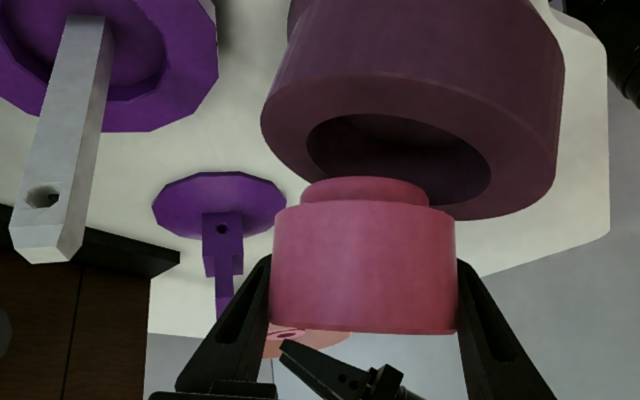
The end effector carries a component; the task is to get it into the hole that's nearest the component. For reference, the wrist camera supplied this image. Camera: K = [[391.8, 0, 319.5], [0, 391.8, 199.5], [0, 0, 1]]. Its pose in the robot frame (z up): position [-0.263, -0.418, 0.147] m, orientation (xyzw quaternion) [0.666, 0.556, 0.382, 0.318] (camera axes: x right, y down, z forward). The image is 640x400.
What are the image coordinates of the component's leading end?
[363, 195]
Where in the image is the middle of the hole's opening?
[393, 167]
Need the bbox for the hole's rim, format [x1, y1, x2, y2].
[306, 113, 491, 205]
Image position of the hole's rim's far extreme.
[382, 199]
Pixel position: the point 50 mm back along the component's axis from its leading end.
[360, 312]
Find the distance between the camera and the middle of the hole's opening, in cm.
16.9 cm
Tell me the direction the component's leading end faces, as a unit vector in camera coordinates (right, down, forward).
[0.05, -0.96, 0.27]
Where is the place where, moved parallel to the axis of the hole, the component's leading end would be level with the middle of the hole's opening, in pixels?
[369, 172]
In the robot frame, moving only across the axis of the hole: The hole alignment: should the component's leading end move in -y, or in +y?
+y
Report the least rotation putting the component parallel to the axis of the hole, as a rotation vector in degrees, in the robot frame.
[13, -5, -4]
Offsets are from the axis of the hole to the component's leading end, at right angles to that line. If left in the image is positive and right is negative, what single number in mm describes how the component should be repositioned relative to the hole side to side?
-9.4 mm
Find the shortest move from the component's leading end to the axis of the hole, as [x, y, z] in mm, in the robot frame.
[-9.8, 8.7, 6.0]
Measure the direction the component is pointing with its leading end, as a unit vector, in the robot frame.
[-0.25, 0.22, -0.94]
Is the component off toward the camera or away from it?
away
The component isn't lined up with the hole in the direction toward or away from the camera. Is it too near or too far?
Too far
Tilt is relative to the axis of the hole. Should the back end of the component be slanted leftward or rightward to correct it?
It should be slanted leftward.
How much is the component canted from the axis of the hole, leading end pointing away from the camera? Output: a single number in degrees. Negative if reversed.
-5
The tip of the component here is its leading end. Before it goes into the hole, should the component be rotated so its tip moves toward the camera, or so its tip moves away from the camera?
It should be rotated so its tip moves away from the camera.
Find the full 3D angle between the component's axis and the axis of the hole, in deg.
14 deg
